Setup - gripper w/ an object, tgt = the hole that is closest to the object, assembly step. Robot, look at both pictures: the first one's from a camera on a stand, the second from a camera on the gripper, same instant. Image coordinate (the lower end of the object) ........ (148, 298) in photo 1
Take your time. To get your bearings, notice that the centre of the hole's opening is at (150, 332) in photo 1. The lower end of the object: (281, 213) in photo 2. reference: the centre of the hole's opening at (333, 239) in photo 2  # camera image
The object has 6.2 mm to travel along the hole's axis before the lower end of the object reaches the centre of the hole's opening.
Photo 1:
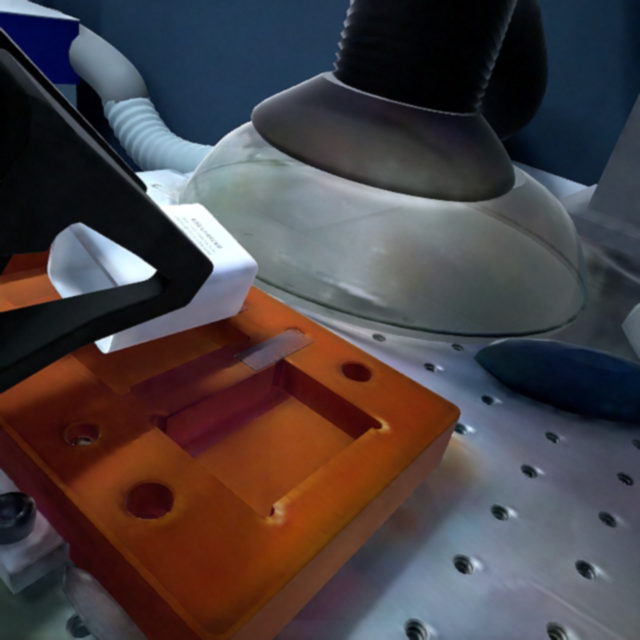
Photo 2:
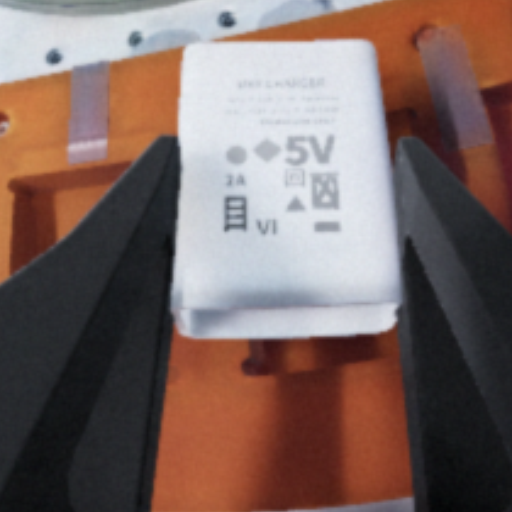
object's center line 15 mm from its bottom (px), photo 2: (283, 181)
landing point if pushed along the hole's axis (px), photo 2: (289, 223)
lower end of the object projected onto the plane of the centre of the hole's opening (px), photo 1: (147, 316)

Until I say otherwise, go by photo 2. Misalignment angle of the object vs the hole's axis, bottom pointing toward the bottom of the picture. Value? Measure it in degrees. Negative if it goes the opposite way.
+2

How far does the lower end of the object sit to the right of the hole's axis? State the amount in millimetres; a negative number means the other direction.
-8.1

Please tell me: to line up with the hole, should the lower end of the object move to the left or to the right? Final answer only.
right

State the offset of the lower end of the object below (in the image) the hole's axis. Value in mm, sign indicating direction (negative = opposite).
-3.9

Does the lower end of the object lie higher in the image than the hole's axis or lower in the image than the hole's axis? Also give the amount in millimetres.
3.9 mm higher

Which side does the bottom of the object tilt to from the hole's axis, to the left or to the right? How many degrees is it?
15° left

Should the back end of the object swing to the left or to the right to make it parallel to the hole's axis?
left
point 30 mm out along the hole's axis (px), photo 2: (297, 186)
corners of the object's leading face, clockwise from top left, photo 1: (47, 276), (180, 253), (237, 318), (105, 357)
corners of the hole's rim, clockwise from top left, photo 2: (223, 143), (413, 104), (463, 343), (242, 379)

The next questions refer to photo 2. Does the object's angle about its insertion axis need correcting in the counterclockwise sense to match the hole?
Yes.

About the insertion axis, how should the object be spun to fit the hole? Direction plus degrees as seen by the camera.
CCW 4°
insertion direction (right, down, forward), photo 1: [-0.20, 0.85, 0.49]

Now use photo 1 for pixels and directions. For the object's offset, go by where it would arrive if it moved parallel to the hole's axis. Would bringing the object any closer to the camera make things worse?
No

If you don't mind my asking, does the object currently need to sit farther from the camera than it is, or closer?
closer

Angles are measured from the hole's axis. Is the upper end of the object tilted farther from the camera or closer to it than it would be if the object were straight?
closer

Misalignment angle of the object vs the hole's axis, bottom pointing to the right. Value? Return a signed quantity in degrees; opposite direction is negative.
-10

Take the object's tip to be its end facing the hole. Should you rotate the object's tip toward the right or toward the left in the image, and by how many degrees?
Toward the right, 10°
